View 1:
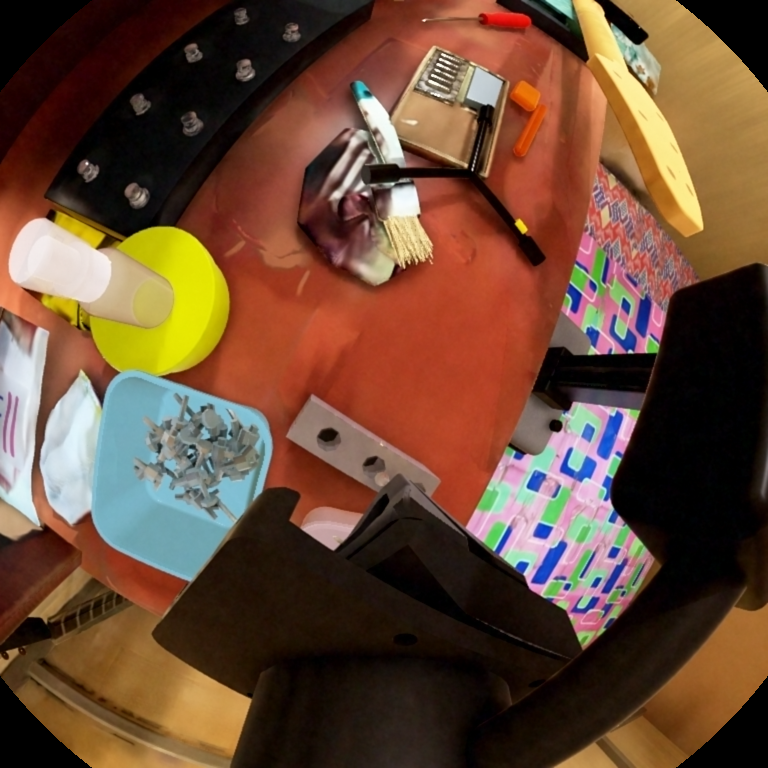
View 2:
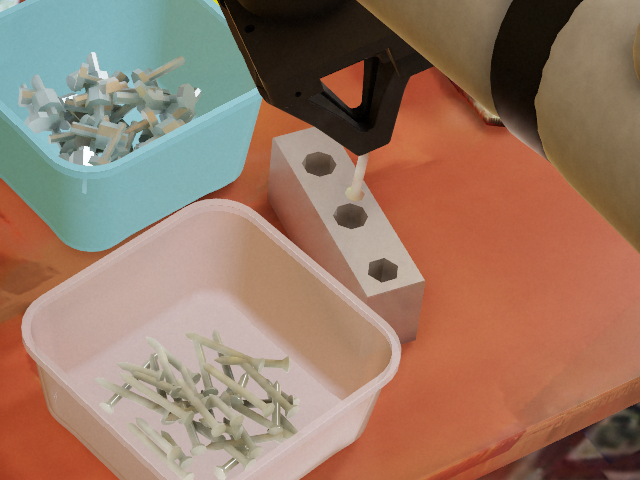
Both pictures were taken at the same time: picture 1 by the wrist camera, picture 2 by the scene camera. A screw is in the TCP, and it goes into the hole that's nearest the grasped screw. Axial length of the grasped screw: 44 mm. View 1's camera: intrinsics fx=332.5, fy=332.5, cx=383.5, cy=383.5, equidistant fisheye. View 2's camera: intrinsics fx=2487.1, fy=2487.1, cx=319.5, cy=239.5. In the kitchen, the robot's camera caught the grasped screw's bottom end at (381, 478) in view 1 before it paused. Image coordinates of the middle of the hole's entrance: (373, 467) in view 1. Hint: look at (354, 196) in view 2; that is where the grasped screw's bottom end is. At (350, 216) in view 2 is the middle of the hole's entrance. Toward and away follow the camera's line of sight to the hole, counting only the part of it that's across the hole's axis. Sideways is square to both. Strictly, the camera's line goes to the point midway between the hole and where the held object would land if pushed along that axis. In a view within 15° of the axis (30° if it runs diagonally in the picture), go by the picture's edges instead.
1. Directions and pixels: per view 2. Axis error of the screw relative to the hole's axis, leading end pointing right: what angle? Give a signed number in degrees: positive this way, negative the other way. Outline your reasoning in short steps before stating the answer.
Leading end at (354, 196)
20 mm back along its center line: (363, 158)
If it were straight, that would be at (358, 161)
The difference has a component of 4.1 px right
At about 2.53 px/mm, that's 4.1 / 2.53 = 1.6 mm
Its back end leans asin(1.6 / 20) = 5° that way, so its leading end points left
=> -5
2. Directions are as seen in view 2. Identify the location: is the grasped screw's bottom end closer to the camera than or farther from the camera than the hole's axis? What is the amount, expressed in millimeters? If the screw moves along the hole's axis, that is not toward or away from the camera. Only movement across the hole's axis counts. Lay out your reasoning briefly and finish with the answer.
View 2: leading end at (354, 196), hole at (350, 216)
View 1: leading end at (381, 478), hole at (373, 467)
Let g be the gap along the axis, d the offset away from view 2's camera, and s the offset to the right in view 2
s ≈ 0.4 mm
In view 2 it looks 8.1 mm out along the axis: 0.68 g + 0.73 d = 8.1
In view 1 it looks 7.3 mm out along the axis: 0.34 g - 0.94 d + 0.05 s = 7.3
Solving: g = 14.6 mm, d = -2.5 mm
=> closer, 2.5 mm
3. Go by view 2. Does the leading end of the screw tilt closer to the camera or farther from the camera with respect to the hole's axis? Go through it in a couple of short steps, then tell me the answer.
If it were straight, the screw would be seen about 43° from end-on
It's seen about 50° from end-on
Its back end leans 50 - 43 = 7° farther from the camera, so its leading end points closer to the camera
=> closer
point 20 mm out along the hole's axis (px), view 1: (380, 478)
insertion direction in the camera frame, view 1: [-0.20, -0.05, 0.98]
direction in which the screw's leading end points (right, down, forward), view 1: [-0.22, 0.08, 0.97]
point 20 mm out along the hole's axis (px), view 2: (354, 182)
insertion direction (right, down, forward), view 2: [-0.08, 0.67, 0.74]
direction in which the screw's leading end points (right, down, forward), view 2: [-0.17, 0.73, 0.66]
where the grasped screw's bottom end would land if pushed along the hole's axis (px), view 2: (350, 220)
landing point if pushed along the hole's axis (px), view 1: (376, 470)
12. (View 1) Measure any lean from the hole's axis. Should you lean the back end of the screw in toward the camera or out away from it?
away
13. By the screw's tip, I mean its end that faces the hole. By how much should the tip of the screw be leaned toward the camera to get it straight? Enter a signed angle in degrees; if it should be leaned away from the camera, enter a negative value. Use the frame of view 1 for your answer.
6°
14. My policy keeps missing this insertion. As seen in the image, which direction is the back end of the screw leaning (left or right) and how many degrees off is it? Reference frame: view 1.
Right, 5 degrees
